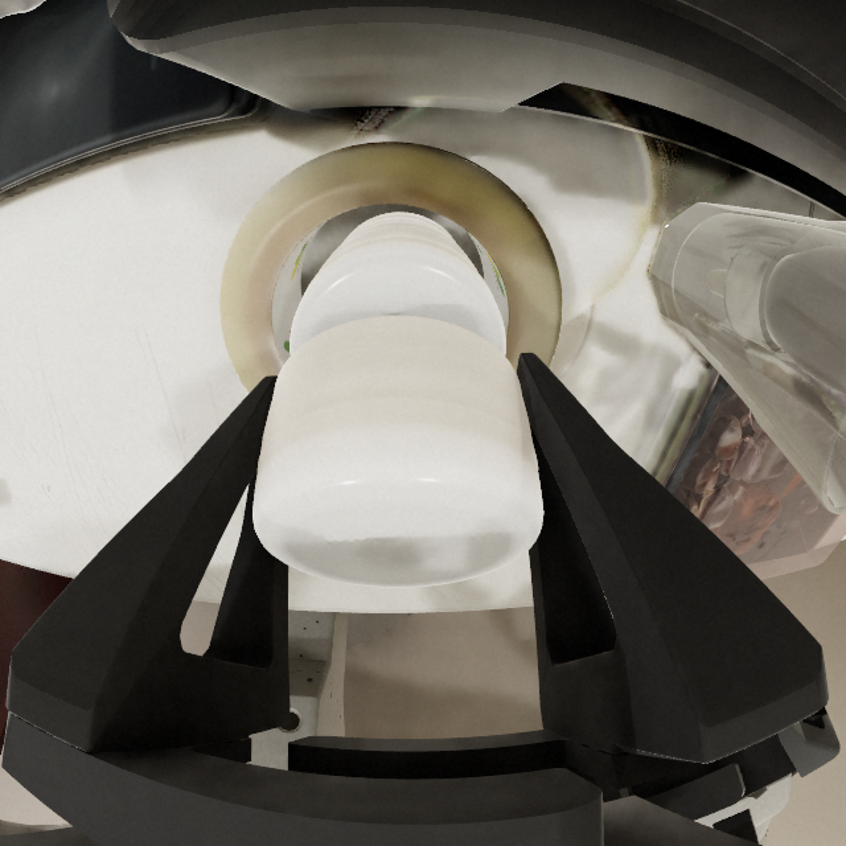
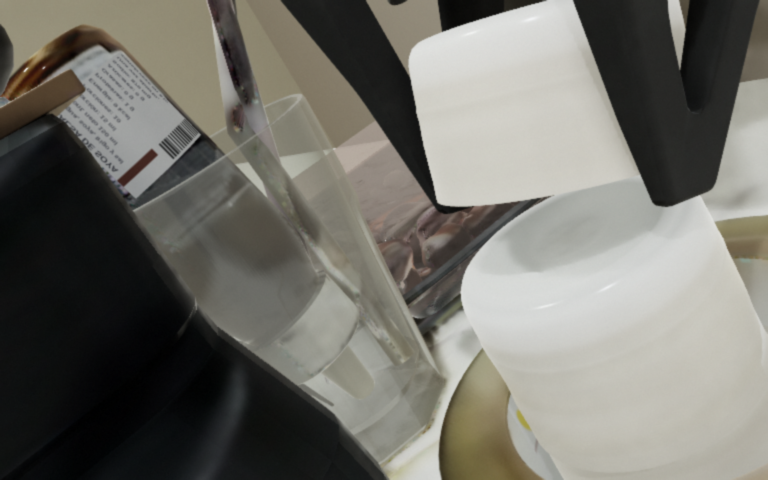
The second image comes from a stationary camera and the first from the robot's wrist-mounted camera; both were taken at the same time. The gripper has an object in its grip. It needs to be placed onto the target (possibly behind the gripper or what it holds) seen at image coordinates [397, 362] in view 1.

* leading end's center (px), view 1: (397, 413)
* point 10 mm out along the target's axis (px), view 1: (397, 383)
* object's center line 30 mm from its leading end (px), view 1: (398, 544)
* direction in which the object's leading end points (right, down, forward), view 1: [-0.04, -0.80, 0.60]
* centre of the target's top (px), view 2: (567, 234)
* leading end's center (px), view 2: (565, 170)
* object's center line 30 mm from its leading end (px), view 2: (535, 23)
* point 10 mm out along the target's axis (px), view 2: (546, 194)
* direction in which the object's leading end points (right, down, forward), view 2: [0.24, 0.96, 0.17]
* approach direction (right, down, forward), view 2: [0.49, 0.81, 0.31]
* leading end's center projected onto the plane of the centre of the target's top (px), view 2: (587, 215)
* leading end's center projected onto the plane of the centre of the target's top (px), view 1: (397, 388)

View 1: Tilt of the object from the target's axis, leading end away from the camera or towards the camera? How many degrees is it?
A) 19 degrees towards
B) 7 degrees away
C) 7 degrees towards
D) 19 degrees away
A

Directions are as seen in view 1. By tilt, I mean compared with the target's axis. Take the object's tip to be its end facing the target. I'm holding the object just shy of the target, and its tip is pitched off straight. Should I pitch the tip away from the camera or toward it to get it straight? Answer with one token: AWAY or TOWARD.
AWAY

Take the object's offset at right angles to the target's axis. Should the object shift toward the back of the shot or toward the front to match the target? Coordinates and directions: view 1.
Toward the front

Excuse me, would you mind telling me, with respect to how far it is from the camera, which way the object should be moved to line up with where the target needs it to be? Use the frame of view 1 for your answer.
Nearer the camera

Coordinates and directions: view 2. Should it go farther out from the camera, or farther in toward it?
Farther in toward the camera, 4.2 mm.

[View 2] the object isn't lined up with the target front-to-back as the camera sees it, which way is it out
back, away from the camera
